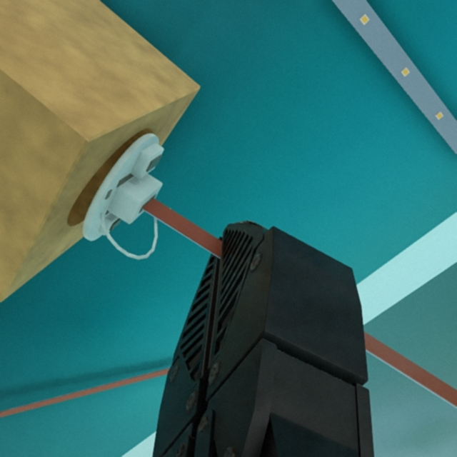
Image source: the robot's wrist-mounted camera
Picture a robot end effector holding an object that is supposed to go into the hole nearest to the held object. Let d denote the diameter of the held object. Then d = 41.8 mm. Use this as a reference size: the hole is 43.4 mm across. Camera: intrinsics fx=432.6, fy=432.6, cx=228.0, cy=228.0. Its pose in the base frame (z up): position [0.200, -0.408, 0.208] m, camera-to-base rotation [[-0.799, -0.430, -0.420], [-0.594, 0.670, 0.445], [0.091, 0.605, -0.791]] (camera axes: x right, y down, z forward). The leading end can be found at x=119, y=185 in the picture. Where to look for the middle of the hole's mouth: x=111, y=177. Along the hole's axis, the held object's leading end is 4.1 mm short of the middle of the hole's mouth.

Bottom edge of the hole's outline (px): x=70, y=226
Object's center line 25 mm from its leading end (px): x=181, y=224
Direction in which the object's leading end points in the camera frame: [-0.84, -0.54, -0.03]
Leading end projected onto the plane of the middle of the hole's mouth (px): x=110, y=177
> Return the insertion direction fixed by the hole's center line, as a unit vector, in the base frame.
[0.92, 0.00, -0.40]
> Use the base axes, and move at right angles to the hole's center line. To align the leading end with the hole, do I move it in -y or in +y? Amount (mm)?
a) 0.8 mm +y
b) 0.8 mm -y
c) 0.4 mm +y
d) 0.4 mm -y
a
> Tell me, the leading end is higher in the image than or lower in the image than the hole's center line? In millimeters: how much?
0.4 mm lower
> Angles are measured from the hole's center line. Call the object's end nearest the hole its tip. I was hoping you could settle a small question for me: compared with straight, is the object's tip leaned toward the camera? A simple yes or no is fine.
No
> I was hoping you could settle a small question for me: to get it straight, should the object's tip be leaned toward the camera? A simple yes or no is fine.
Yes
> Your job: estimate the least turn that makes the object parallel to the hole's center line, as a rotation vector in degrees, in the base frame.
[-3, 1, -7]
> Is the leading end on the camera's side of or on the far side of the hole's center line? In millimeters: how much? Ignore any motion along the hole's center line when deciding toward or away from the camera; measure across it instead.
2.2 mm to the camera's side
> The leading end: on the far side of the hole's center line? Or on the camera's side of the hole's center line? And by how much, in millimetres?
2.2 mm to the camera's side
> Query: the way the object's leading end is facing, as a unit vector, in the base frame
[0.92, 0.13, -0.38]
